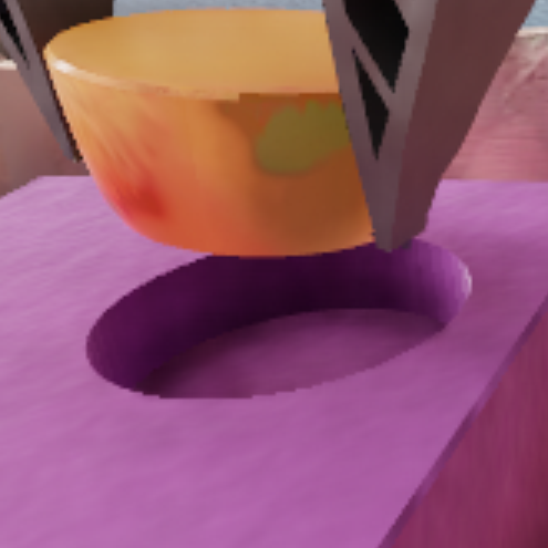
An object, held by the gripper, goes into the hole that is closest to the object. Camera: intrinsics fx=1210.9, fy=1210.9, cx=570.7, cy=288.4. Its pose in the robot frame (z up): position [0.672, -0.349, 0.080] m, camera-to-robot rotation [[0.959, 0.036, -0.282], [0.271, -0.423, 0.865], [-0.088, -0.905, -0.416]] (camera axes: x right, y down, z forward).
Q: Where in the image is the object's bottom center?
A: (269, 205)
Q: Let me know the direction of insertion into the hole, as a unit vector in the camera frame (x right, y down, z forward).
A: [0.09, 0.91, 0.42]
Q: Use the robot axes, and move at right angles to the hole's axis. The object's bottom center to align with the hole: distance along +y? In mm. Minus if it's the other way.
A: -4.0
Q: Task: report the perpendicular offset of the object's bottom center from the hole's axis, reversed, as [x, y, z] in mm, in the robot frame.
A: [1.7, -4.0, 0.0]
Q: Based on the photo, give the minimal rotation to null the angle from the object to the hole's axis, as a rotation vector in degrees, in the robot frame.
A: [4, -8, 0]
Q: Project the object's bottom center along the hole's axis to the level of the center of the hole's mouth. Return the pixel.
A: (286, 287)
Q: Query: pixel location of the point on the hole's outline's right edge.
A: (466, 268)
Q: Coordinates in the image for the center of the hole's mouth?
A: (282, 304)
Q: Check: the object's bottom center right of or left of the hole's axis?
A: Right
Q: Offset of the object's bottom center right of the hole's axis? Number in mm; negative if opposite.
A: 0.7
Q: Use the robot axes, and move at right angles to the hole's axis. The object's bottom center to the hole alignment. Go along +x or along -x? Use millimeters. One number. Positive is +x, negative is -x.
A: 1.7
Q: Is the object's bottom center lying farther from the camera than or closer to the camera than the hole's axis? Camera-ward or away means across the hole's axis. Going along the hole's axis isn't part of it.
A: Farther
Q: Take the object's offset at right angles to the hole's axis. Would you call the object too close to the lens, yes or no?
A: No
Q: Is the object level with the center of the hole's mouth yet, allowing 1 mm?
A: No
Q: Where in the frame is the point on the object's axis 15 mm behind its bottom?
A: (266, 60)
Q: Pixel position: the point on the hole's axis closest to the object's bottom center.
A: (265, 220)
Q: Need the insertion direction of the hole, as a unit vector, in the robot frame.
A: [0.00, 0.00, -1.00]
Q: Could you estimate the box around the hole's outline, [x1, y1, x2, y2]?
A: [85, 232, 470, 399]
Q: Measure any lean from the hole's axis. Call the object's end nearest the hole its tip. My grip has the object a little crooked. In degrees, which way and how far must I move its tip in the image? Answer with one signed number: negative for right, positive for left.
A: -9.3°
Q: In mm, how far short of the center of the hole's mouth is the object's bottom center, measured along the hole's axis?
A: 9.3 mm
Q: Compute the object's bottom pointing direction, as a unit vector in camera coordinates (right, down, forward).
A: [-0.07, 0.92, 0.38]
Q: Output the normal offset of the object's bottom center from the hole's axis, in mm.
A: 4.4 mm
